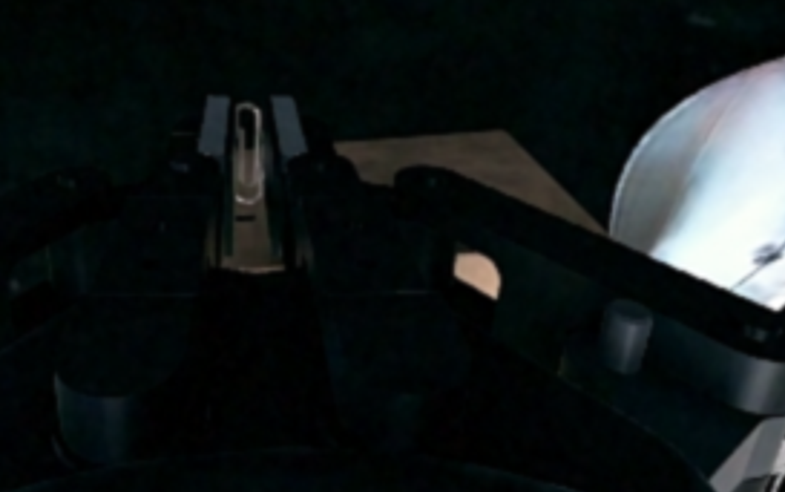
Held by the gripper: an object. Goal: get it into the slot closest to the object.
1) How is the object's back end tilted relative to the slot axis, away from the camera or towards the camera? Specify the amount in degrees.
Towards, 12°
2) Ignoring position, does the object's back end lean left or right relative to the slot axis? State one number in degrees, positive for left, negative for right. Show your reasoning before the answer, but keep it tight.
Leading end at (246, 202)
20 mm back along its center line: (248, 136)
If it were straight, that would be at (239, 129)
The difference has a component of 8.8 px right
At about 4.1 px/mm, that's 8.8 / 4.1 = 2.1 mm
Its back end leans asin(2.1 / 20) = 6° that way, so its leading end points left
So: -6
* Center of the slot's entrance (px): (233, 219)
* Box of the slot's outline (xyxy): [213, 215, 253, 223]
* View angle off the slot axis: 63°
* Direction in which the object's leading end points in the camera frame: [-0.04, 0.85, 0.52]
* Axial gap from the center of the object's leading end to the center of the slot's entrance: 4.8 mm
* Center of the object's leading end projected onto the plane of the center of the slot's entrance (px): (247, 219)
